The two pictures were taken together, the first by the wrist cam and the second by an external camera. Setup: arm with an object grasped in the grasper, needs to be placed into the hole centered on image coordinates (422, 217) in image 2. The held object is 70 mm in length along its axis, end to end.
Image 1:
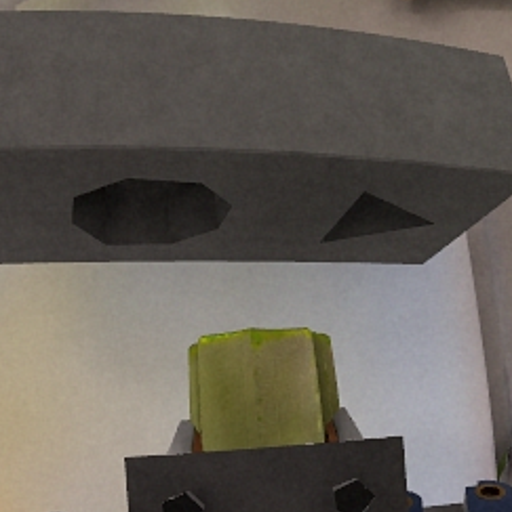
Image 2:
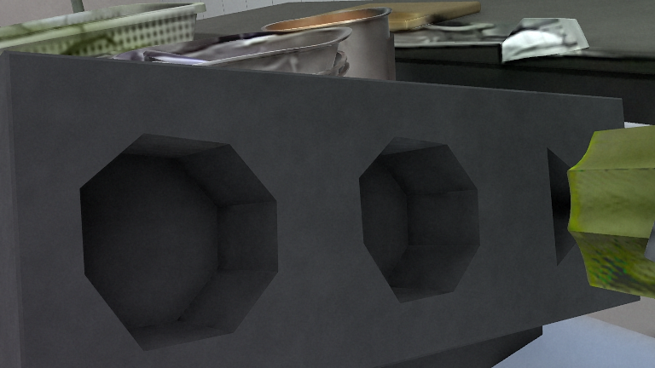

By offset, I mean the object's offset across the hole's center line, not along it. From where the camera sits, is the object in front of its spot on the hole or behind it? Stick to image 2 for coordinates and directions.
behind
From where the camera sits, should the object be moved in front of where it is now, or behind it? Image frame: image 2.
in front
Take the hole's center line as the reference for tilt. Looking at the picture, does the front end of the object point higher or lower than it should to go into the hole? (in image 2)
higher
